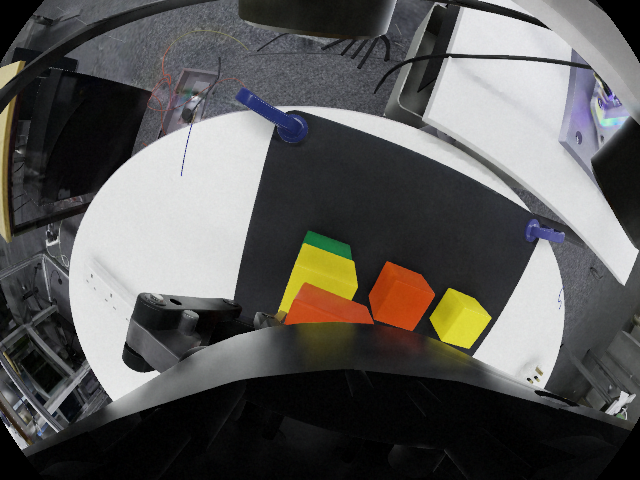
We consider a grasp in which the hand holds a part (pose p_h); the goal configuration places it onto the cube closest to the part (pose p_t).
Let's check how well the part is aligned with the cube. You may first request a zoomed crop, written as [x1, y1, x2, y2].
[260, 240, 430, 410]
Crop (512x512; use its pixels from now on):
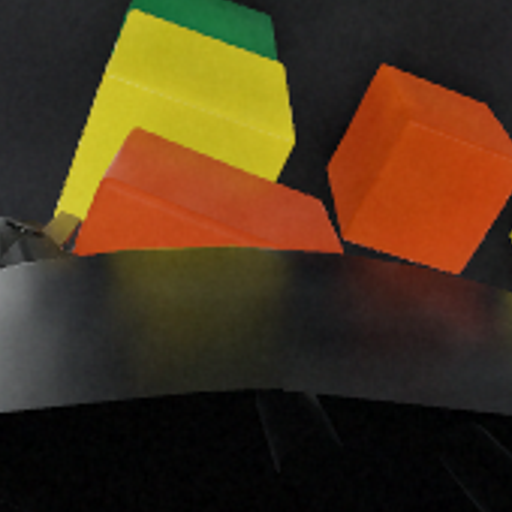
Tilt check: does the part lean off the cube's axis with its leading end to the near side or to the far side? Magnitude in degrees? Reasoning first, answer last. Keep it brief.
Leading end at (190, 252)
10 mm back along its center line: (188, 267)
If it were straight, that would be at (187, 276)
The difference has a component of 8.7 px to the near side
At about 3.32 px/mm, that's 8.7 / 3.32 = 2.6 mm
Its rear end leans asin(2.6 / 10) = 15° that way, so its leading end points to the far side
Final answer: far side, 15°
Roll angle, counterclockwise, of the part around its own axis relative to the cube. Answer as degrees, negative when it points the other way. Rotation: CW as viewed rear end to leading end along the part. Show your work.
Across its leading end, its midline runs from (96, 213) to (282, 287)
Matched to the cube, that would run from (95, 215) to (283, 285)
So it's rolled about 1° clockwise
Final answer: -1
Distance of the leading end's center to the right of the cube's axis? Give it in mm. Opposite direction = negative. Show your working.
Leading end at (190, 252), cube at (167, 188)
Gap along the axis ≈ 11.5 mm
Pushed straight on, it lands at (192, 226)
Its miss has a component of 28.8 px right
Scale that way ≈ 3.93 px/mm
Offset = 28.8 / 3.93 = 7.3 mm
Final answer: 7.3
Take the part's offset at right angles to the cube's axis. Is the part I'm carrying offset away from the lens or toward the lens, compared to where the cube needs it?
It's offset away from the lens.
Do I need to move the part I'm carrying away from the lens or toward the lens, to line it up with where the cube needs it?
I need to move it toward the lens.
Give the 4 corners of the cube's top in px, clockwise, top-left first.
(105, 71), (297, 139), (222, 288), (49, 230)
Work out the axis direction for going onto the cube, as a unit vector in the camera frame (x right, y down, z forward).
[0.06, -0.29, 0.95]
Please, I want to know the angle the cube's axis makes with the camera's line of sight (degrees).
32°
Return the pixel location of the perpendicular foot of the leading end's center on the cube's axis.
(164, 213)
